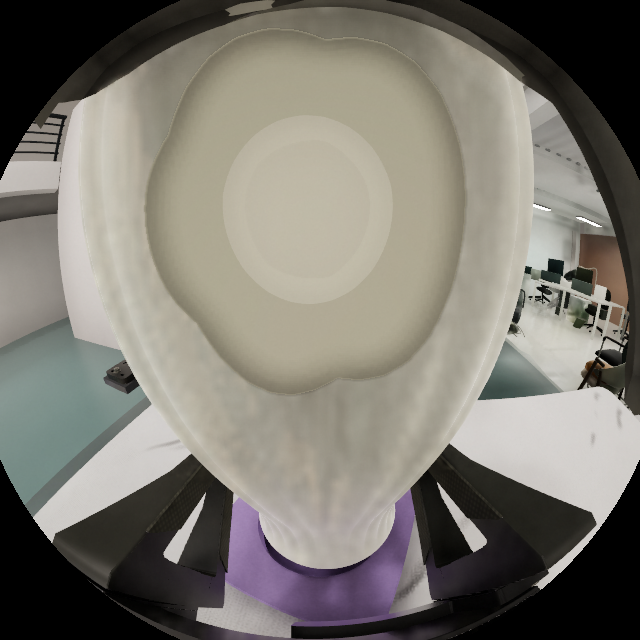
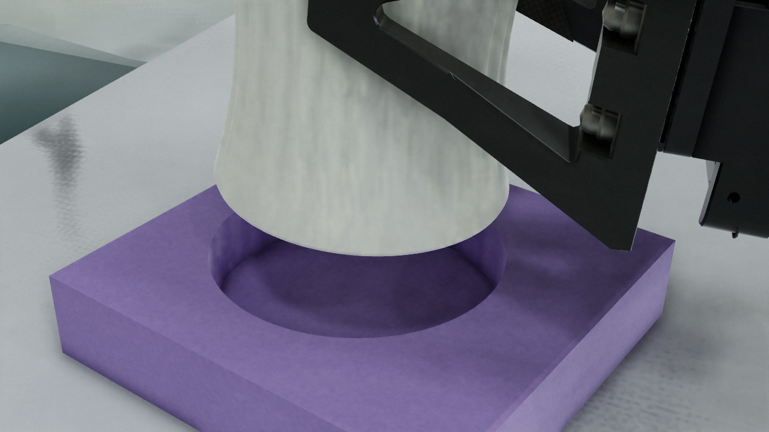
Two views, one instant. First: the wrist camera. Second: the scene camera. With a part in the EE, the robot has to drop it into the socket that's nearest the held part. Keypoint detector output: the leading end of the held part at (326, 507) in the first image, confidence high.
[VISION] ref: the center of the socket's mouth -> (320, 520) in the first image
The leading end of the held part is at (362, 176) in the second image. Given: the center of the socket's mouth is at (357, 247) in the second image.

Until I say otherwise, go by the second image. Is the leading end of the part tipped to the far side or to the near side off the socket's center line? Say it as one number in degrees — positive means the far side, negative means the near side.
1
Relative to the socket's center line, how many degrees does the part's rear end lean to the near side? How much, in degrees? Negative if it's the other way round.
1
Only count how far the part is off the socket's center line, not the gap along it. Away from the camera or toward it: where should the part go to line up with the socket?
Toward it
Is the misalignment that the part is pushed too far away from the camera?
Yes
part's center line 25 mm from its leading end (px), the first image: (325, 490)
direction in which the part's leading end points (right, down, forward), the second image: [-0.08, 0.84, 0.53]
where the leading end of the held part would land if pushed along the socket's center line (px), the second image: (361, 239)
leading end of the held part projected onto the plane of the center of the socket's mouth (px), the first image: (327, 520)
